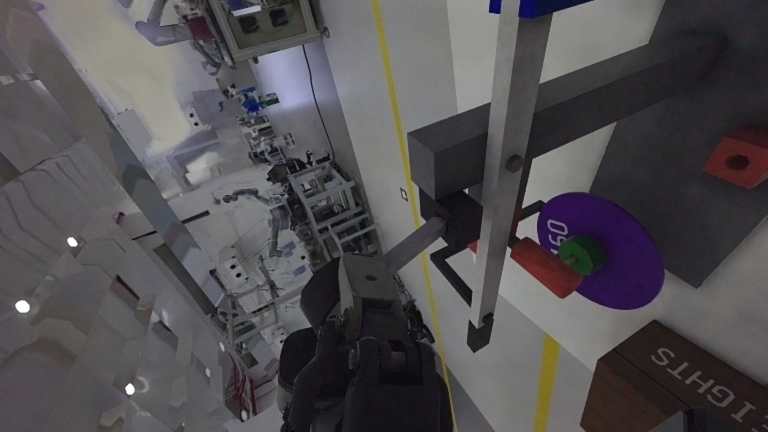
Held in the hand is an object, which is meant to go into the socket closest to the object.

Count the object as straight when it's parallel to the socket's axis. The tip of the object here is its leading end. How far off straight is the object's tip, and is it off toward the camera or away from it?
1.6°, away from the camera
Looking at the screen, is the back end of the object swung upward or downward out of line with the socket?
downward
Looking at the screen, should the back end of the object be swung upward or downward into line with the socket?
upward
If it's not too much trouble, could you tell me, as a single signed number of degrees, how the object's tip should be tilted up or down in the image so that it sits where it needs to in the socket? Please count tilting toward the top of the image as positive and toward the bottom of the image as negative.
-11.8°
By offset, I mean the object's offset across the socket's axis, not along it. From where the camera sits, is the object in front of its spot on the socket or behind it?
in front
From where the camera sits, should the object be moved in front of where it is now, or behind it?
behind
